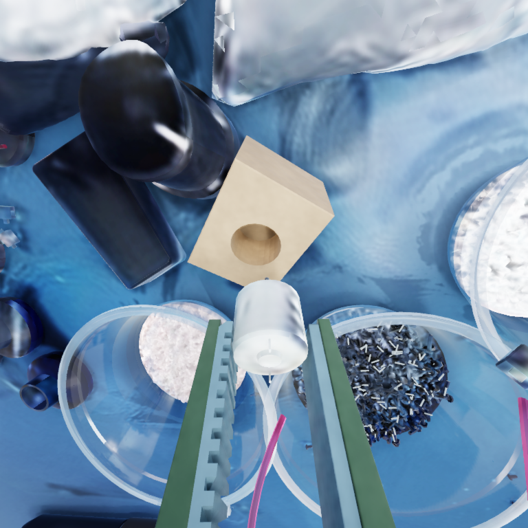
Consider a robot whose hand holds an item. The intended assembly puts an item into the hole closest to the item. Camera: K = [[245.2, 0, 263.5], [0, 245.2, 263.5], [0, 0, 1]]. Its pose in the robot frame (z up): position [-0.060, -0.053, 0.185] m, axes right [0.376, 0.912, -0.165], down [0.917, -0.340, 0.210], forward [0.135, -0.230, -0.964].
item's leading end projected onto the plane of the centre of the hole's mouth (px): x=269, y=245
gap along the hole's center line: 24.3 mm
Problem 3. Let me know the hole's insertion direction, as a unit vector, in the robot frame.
[-0.45, 0.09, -0.89]
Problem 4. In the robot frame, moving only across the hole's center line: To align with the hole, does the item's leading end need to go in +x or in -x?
-x
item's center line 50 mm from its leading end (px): x=271, y=405
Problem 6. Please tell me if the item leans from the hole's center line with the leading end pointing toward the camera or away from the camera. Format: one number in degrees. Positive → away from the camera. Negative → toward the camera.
2
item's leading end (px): x=266, y=278
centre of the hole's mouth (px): x=255, y=245
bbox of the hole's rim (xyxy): [230, 223, 281, 265]
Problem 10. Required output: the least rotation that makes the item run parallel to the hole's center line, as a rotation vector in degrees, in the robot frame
[4, -1, -2]
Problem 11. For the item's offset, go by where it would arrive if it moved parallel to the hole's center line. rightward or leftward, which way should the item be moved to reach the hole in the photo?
leftward
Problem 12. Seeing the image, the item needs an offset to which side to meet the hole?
The left
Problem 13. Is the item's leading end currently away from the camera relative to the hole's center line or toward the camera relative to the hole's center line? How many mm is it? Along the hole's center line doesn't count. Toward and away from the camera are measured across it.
toward, 0.9 mm
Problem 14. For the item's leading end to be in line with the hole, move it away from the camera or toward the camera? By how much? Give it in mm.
away, 0.9 mm
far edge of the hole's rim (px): x=254, y=265
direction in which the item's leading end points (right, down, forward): [-0.01, -0.61, 0.79]
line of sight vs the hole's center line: 35 degrees
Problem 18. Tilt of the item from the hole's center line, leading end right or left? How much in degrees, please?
left, 4 degrees
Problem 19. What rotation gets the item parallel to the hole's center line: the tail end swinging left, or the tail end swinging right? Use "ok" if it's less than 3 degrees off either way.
left
